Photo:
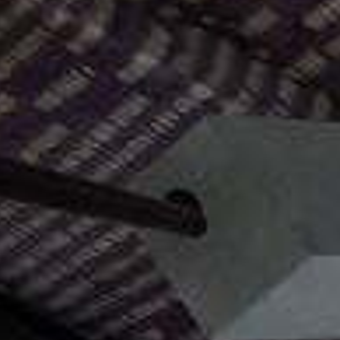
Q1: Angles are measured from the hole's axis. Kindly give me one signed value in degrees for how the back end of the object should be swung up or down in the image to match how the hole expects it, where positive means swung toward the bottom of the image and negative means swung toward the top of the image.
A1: +7.1°
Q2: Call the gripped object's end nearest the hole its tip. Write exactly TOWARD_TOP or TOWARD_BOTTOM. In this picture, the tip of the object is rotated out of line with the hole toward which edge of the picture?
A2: TOWARD_BOTTOM
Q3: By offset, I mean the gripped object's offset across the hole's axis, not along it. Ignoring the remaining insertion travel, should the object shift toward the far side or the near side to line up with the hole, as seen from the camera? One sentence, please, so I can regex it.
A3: It should shift toward the far side.
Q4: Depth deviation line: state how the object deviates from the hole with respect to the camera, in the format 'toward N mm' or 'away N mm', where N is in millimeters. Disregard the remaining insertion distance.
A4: toward 5.8 mm
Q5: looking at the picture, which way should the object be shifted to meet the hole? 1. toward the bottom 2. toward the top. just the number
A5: 2
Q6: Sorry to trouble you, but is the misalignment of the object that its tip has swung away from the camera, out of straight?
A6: Yes
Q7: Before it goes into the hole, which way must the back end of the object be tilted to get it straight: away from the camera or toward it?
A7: The back end must be tilted 10.2° away from the camera.
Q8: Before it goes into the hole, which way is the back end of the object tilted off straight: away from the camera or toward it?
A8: The back end is tilted 10.2° toward the camera.
